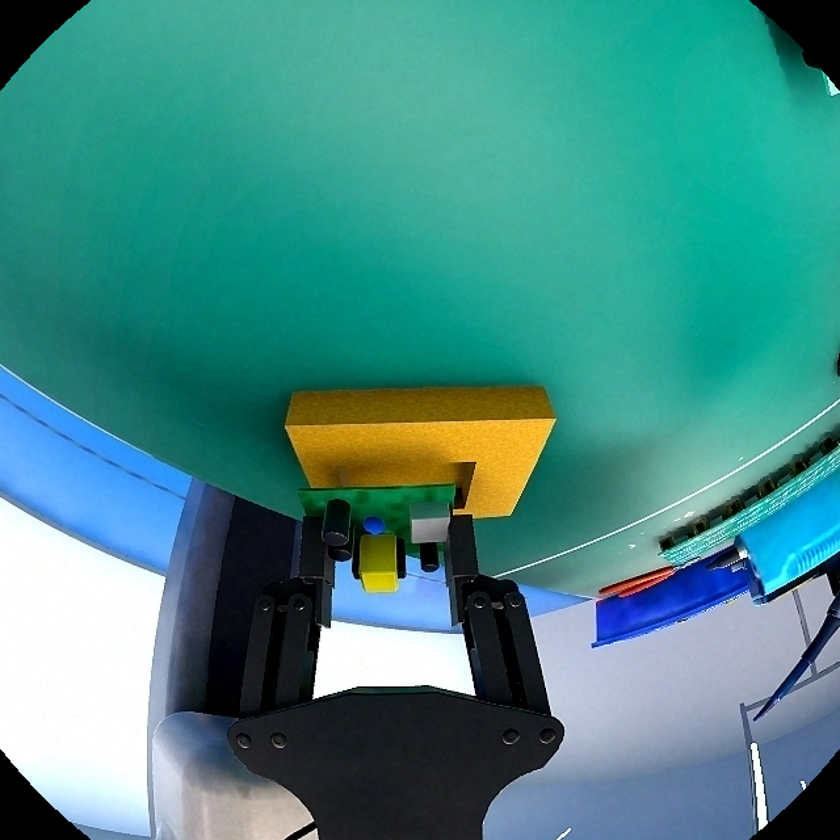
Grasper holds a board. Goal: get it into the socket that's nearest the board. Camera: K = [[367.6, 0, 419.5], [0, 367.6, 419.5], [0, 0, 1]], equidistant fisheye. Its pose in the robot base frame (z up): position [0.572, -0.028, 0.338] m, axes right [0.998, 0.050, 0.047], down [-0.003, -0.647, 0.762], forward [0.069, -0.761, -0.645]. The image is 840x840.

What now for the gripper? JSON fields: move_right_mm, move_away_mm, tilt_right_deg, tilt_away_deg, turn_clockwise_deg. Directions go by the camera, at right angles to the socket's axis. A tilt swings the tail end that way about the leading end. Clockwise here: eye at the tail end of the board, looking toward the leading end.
{"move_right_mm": 9.9, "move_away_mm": 10.5, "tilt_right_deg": 0, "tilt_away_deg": 13, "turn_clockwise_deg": 0}
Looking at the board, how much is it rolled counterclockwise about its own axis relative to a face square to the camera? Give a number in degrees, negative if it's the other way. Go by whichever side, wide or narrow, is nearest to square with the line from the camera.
5
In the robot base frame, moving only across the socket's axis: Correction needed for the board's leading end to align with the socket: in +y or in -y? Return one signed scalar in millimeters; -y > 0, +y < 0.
11
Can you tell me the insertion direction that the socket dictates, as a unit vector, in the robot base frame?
[0.00, 0.00, -1.00]
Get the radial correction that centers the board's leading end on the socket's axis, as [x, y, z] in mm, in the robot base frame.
[9.9, -10.5, 0.0]
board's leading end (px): (379, 522)
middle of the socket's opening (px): (407, 490)
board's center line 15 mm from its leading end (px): (379, 560)
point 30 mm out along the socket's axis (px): (410, 564)
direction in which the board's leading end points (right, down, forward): [-0.06, -0.60, 0.80]
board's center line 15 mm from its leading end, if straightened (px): (379, 564)
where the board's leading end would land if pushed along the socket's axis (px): (380, 476)
